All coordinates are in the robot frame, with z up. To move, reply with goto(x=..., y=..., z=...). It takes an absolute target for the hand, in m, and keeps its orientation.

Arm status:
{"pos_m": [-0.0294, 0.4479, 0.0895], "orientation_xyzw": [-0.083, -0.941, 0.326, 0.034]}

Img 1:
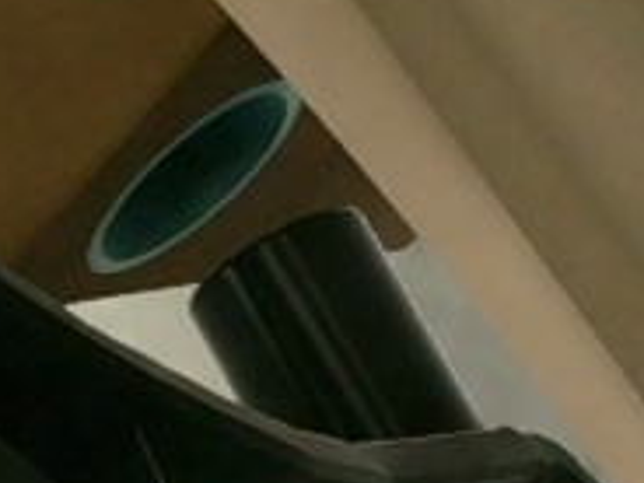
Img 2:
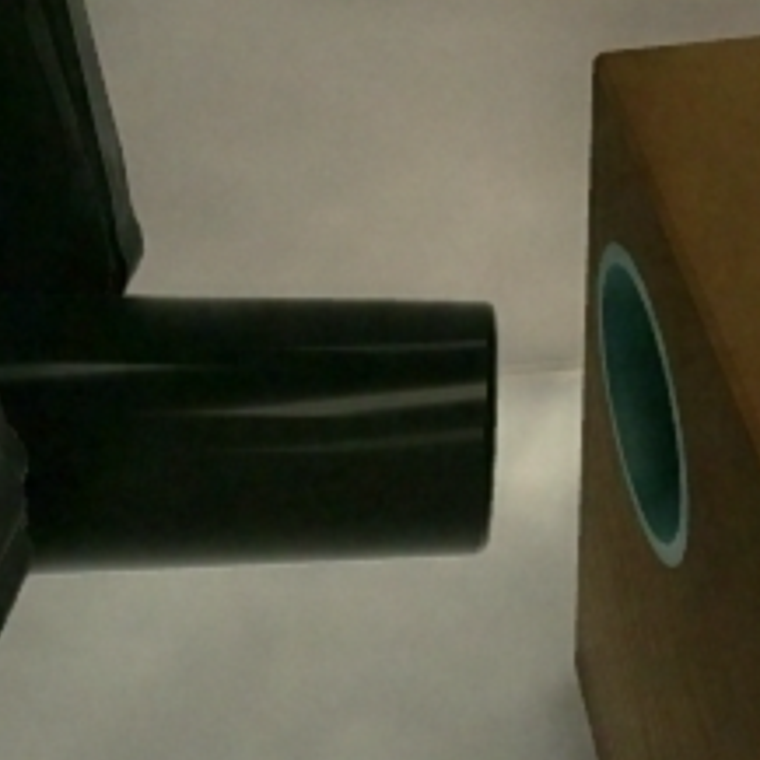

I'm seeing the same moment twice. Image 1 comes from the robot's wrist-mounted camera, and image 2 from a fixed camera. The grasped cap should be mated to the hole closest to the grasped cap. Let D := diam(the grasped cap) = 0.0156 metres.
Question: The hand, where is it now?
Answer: [-0.0294, 0.4479, 0.0895]
